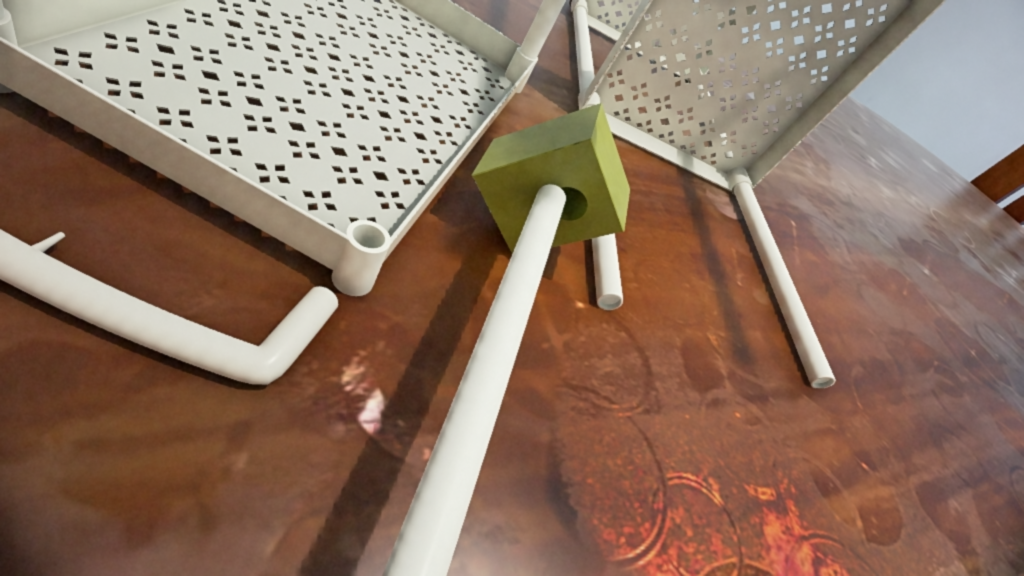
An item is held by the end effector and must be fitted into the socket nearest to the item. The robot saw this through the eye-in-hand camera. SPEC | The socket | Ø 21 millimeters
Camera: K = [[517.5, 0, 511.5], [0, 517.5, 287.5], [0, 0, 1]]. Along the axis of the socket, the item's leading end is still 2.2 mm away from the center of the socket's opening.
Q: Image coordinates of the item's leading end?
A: [551, 197]
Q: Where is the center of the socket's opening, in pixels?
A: [568, 204]
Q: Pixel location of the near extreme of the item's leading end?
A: [555, 184]
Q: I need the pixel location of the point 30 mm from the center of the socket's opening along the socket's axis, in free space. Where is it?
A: [558, 235]
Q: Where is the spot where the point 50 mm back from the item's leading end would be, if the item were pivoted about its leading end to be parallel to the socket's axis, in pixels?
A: [532, 251]
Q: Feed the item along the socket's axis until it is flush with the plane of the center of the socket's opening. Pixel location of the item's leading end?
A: [552, 195]
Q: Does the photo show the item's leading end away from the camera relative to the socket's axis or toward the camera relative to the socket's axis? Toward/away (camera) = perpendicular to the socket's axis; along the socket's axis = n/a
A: Toward
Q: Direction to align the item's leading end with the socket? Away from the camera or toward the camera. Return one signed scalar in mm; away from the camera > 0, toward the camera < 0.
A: 2.3
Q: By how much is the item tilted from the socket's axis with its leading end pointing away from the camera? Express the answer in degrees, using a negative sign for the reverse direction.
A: 1
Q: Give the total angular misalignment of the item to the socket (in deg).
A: 1°
